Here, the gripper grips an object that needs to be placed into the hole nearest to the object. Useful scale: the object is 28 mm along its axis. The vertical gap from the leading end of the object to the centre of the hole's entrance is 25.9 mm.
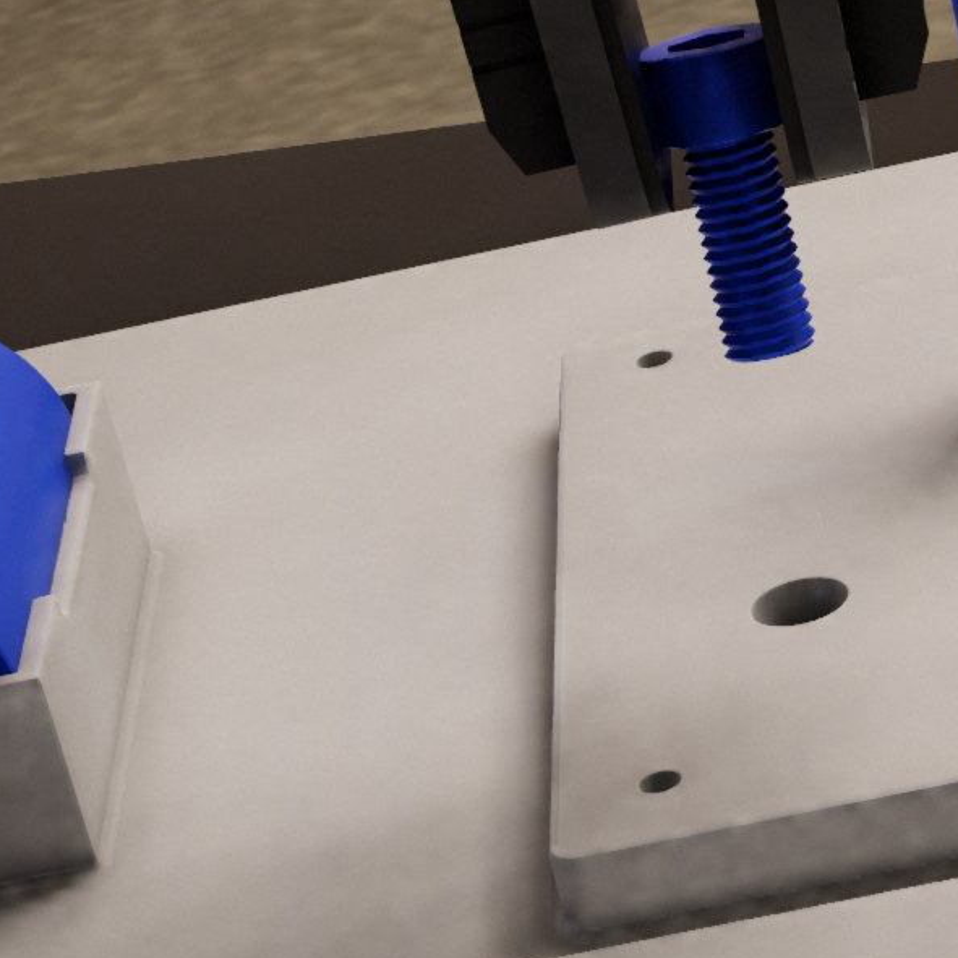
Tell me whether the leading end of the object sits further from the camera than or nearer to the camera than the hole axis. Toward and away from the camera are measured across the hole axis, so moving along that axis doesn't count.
Nearer

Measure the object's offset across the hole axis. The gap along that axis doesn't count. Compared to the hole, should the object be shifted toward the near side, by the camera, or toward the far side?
Toward the far side, 2.7 mm.

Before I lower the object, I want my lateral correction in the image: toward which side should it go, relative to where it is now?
The left.

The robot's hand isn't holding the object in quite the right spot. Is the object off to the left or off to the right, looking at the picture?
It's off to the right.

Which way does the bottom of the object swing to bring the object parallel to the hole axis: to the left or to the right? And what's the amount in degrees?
Right, 1°

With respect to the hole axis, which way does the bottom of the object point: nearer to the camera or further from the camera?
Nearer

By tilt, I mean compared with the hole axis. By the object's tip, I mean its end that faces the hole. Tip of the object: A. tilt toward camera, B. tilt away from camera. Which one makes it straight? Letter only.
B
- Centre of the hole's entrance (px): [799, 600]
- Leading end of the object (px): [771, 350]
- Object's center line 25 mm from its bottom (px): [713, 75]
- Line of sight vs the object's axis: 77°
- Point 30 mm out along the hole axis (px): [728, 303]
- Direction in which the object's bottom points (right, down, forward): [0.21, 0.94, 0.27]
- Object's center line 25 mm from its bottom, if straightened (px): [710, 90]
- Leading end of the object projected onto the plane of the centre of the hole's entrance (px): [831, 606]
